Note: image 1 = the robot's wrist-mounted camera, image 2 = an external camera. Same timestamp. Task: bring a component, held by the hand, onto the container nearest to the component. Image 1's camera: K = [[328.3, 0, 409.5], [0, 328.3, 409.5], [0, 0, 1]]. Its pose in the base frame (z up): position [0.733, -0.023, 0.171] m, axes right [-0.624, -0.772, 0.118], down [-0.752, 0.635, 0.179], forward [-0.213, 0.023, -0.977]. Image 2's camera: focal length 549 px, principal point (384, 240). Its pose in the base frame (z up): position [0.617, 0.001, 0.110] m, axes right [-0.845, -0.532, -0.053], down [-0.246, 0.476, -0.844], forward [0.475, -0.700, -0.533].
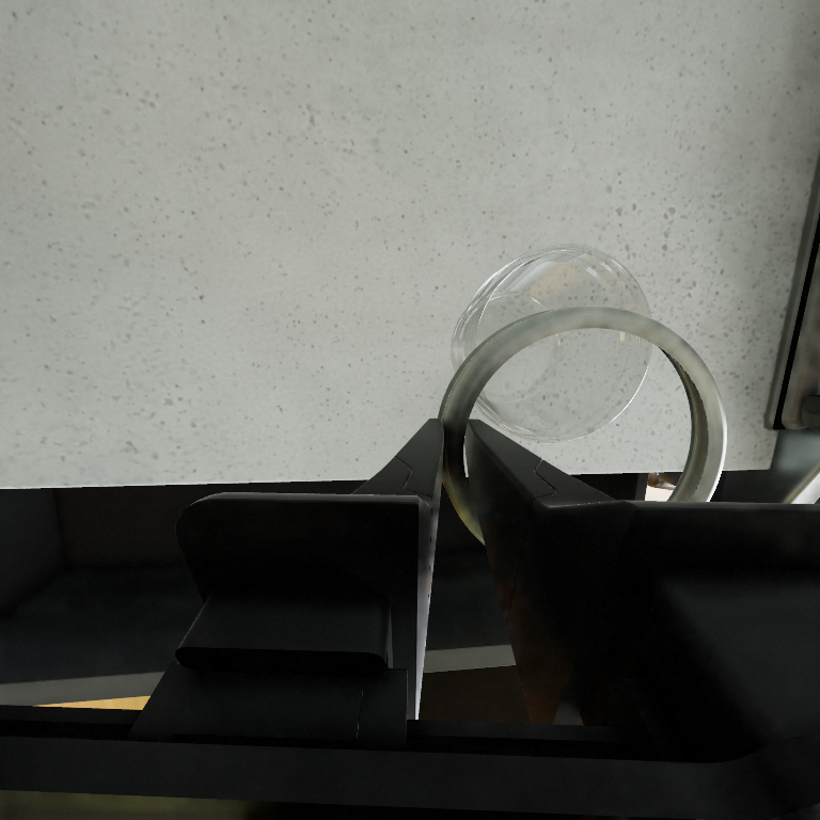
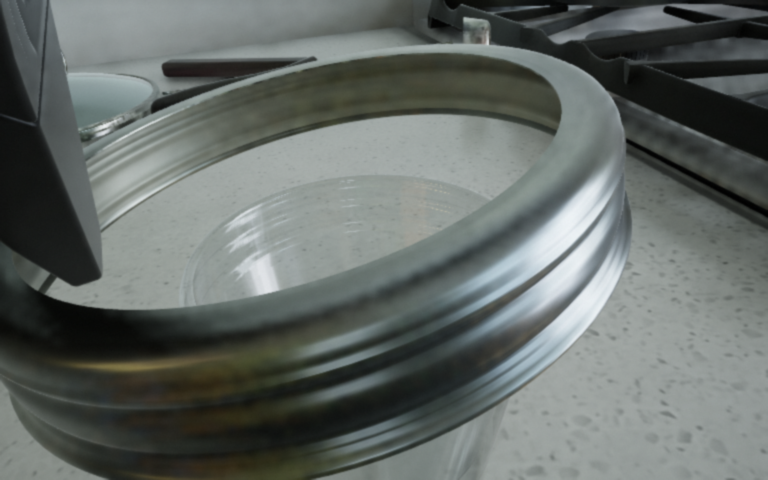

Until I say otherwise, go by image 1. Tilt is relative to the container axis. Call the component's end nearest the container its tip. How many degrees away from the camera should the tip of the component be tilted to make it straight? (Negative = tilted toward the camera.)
-9°
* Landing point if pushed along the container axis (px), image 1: (527, 423)
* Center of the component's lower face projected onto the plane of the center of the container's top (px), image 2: (334, 352)
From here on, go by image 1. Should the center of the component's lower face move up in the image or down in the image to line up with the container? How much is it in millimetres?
Up, 33.9 mm
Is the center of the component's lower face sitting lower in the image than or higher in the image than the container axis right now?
Lower
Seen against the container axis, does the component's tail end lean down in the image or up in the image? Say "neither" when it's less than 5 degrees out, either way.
neither
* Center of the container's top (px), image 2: (360, 247)
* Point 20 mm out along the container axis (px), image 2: (353, 170)
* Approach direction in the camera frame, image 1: [-0.12, -0.18, 0.98]
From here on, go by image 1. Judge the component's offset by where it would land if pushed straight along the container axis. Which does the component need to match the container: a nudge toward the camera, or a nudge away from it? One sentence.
It needs a nudge away from the camera.
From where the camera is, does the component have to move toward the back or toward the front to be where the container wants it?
back
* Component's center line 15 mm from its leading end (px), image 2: (289, 138)
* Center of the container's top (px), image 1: (565, 348)
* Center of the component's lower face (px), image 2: (317, 226)
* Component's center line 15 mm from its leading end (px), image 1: (584, 451)
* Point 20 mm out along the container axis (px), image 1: (597, 348)
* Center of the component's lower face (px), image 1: (563, 440)
